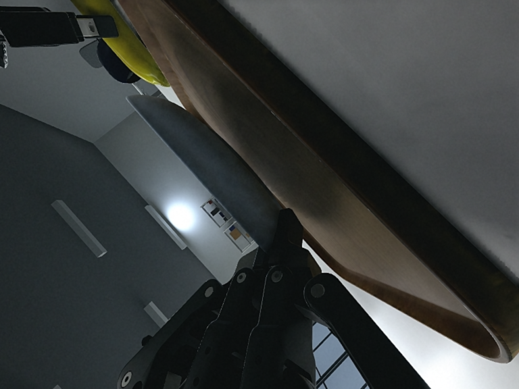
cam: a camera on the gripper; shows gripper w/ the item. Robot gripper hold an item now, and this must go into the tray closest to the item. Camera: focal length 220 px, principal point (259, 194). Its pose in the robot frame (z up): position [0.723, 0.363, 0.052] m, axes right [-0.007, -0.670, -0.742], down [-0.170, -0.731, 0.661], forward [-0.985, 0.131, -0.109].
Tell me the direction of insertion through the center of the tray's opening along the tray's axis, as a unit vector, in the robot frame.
[0.00, 0.00, -1.00]

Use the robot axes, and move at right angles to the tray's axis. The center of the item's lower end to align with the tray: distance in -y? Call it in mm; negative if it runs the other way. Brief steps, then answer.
Move down in the image ≈ -0.3 mm, along [-0.24, -0.97, 0.00]
Move away from the camera ≈ -4.1 mm, along [-0.97, 0.24, 0.00]
y: -0.3 × -0.97 + -4.1 × 0.24 = -0.7 mm
Final answer: 0.7

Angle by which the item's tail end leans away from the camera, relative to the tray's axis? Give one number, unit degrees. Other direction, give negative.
-2

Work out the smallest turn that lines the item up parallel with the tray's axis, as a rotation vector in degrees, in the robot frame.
[-1, -1, 0]

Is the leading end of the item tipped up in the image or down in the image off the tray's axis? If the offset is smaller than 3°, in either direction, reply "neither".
neither

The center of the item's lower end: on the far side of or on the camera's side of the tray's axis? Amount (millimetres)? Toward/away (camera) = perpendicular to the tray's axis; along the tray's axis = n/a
Hard to tell from this view: somewhere between 4.0 mm to the camera's side and 18.0 mm to the far side. A closer look or another angle would help.

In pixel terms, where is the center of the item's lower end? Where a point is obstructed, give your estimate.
(242, 176)

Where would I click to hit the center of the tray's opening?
(254, 165)

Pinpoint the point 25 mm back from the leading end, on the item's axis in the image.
(222, 194)

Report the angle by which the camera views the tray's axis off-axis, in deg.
80°

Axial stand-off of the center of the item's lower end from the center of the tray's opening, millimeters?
14.0 mm

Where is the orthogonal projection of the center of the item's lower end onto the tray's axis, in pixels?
(242, 175)

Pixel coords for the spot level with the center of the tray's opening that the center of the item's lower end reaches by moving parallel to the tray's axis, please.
(254, 166)
